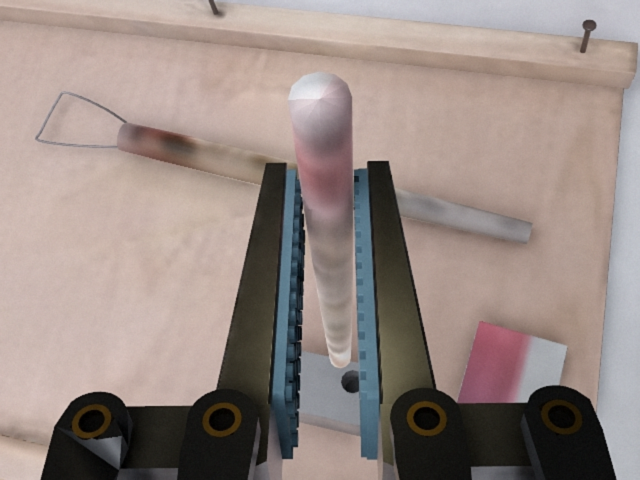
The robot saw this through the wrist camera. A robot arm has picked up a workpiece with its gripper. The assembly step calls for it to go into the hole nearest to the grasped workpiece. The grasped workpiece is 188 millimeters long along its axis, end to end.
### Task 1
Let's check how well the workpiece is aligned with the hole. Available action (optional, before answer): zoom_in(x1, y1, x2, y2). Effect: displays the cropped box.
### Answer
zoom_in(310, 310, 410, 410)
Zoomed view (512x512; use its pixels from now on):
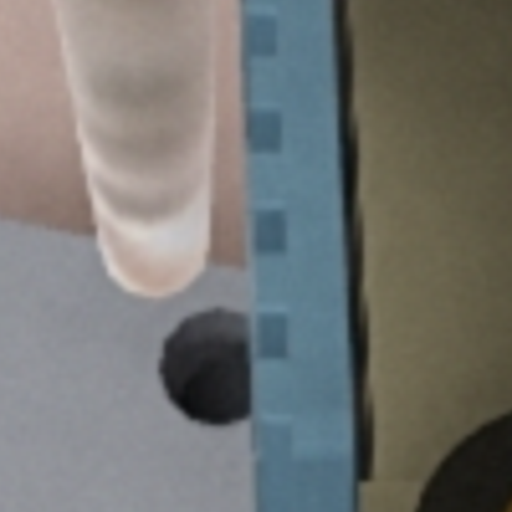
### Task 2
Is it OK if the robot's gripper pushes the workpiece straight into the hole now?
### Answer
No. Tilt the workpiece's back end 4° to the left, pivoting on its lower end. Move the workpiece 2.4 mm to the right and 2.1 mm toward the bottom of the picture. Then slide it straight in.
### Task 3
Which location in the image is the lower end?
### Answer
(154,243)
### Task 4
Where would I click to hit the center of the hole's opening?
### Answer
(218,366)
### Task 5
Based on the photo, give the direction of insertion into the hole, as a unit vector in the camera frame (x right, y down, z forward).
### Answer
[0.12, 0.39, 0.91]
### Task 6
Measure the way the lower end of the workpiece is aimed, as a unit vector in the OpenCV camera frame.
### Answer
[0.04, 0.38, 0.92]
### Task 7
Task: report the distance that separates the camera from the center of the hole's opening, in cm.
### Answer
34.0 cm
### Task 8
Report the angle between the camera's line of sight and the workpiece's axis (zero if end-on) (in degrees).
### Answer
14°
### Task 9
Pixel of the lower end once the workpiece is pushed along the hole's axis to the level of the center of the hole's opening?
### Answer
(190,343)
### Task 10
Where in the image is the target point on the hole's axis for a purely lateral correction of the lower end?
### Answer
(185,269)
